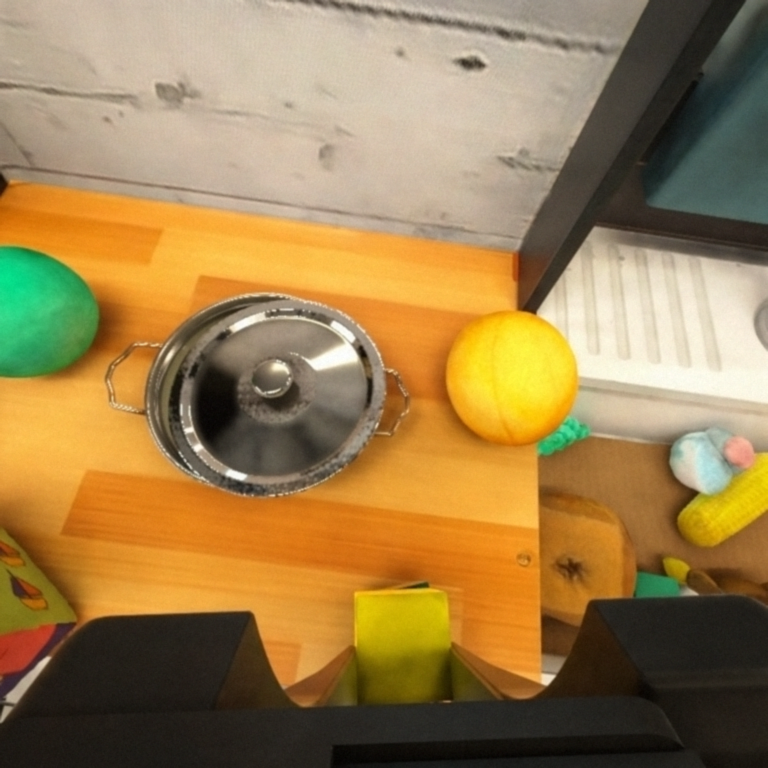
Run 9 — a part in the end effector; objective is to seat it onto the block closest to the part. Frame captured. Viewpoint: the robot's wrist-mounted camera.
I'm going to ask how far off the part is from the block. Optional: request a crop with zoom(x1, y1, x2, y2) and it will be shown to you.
zoom(320, 520, 540, 740)
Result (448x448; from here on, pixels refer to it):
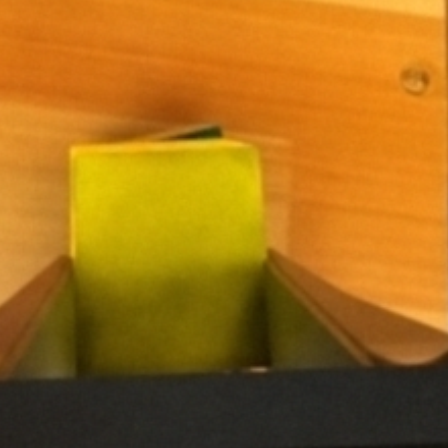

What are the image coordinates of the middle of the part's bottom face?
(153, 232)

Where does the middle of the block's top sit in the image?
(165, 225)

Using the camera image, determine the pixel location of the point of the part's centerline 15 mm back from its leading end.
(162, 245)

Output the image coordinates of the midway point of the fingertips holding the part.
(160, 275)

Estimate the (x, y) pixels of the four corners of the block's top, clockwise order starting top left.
(75, 158), (222, 124), (260, 296), (103, 336)

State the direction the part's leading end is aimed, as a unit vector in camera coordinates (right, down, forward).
[-0.08, 0.39, 0.92]

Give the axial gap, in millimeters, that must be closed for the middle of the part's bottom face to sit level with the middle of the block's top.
Can't tell exactly from nearly end-on: about 0 to 12 mm. A side view would settle it.

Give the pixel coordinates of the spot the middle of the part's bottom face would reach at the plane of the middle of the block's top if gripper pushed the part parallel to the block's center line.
(150, 228)

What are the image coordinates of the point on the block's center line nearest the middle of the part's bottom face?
(169, 229)

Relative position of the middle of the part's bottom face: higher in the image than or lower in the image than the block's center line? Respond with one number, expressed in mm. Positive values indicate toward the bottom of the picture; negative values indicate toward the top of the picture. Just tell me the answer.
0

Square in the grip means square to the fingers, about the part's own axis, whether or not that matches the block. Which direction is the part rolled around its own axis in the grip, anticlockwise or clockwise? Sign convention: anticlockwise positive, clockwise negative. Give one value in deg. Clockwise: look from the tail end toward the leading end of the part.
0.4

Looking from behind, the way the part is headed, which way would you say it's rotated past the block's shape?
Clockwise.

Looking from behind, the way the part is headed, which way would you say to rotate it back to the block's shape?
Counterclockwise.
